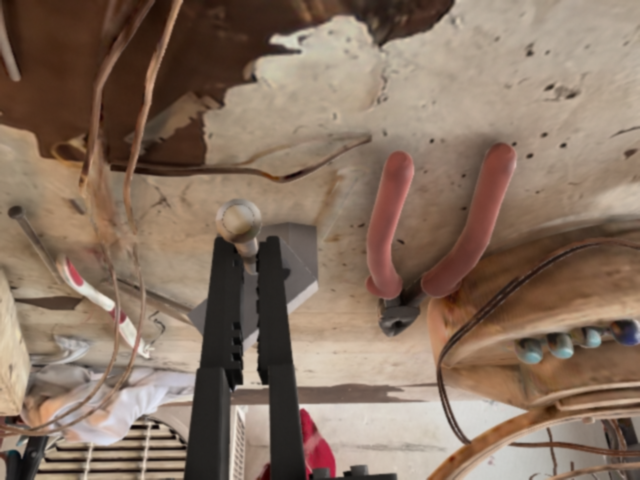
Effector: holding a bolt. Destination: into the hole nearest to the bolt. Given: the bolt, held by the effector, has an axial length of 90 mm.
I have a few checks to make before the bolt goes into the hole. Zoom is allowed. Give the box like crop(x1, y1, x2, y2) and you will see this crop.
crop(210, 200, 330, 320)
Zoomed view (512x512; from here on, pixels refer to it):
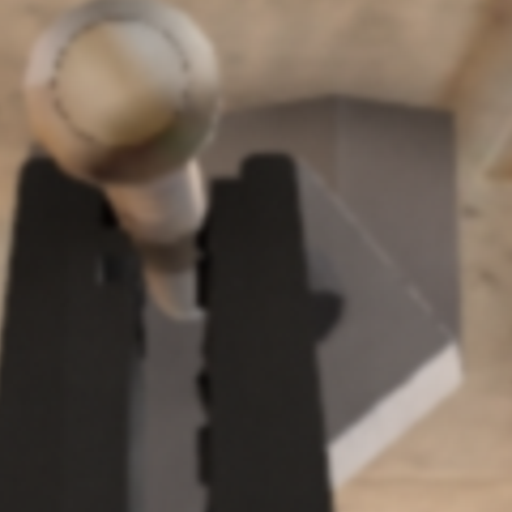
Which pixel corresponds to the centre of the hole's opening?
[286, 295]
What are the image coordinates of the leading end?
[187, 290]
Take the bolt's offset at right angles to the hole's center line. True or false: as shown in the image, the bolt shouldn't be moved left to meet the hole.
True
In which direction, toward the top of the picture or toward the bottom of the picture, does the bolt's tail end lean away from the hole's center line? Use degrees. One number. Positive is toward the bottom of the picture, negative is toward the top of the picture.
1
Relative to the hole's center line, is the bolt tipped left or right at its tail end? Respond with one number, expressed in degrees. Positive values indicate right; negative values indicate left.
6
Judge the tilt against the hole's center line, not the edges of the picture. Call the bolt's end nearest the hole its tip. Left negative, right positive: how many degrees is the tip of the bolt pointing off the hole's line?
-6°
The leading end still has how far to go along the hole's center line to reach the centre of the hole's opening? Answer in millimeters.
Can't tell exactly when looking along the axis: probably 0 to 13 mm. A look from the side would settle it.
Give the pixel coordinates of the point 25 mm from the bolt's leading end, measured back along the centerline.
[176, 255]
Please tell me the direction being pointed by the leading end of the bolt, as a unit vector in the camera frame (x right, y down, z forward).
[-0.10, 0.16, 0.98]
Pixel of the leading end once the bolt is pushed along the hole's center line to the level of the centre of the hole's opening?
[198, 301]
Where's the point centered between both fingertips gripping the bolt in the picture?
[164, 225]
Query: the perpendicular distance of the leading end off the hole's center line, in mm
8.2
